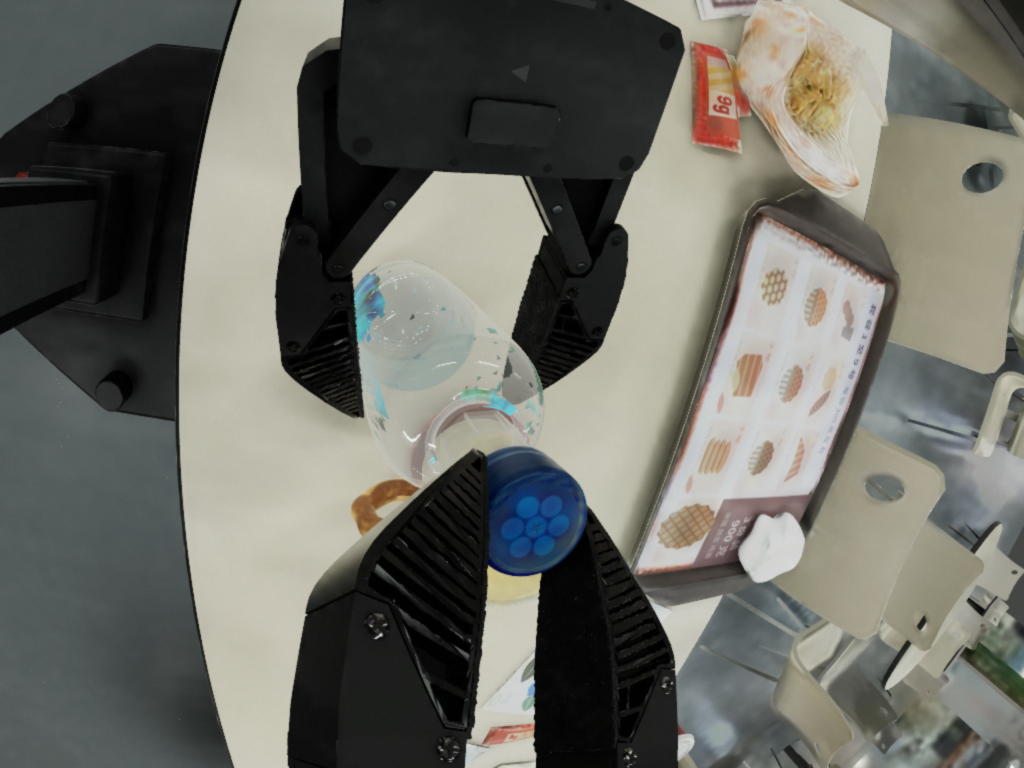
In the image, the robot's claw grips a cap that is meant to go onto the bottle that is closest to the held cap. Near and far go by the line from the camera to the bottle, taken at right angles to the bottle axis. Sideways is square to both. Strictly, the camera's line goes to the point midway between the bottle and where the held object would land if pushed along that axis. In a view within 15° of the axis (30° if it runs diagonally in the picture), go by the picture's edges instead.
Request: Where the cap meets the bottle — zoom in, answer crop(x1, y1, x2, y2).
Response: crop(390, 380, 610, 600)
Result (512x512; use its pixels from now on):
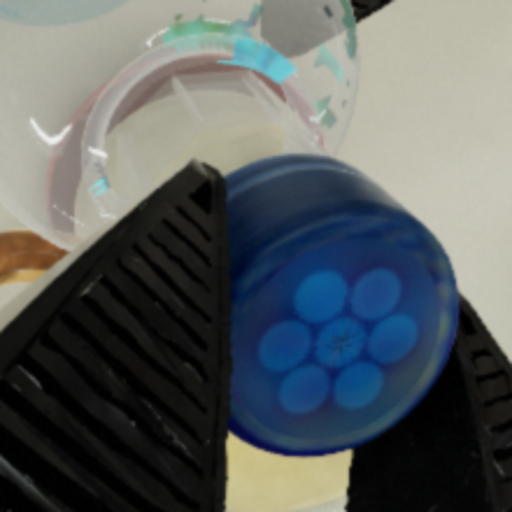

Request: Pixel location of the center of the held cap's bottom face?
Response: (280, 278)

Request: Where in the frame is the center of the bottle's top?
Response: (236, 205)

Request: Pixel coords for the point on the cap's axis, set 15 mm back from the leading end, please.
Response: (334, 336)

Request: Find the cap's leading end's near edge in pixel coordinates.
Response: (217, 177)

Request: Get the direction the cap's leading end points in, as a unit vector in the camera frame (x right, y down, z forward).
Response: [-0.38, -0.22, 0.90]

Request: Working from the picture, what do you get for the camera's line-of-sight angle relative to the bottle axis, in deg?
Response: 34.5°

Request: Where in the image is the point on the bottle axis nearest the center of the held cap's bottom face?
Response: (261, 246)

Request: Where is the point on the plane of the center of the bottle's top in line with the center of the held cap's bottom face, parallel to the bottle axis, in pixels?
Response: (255, 236)

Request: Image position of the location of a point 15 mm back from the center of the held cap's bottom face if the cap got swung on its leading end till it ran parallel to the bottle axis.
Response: (325, 352)

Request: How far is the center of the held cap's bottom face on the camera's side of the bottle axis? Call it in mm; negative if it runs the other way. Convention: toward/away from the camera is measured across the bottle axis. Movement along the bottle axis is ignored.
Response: -5.4

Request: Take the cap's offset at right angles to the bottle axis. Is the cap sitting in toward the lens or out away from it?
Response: out

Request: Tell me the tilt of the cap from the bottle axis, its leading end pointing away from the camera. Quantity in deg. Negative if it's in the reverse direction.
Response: 5.0

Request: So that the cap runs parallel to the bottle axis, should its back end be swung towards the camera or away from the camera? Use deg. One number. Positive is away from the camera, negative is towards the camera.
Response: 5.0

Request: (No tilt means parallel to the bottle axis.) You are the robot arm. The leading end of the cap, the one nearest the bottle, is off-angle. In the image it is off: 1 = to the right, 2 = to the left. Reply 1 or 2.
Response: 2

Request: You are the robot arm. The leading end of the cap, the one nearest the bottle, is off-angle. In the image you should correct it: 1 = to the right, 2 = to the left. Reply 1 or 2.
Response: 1
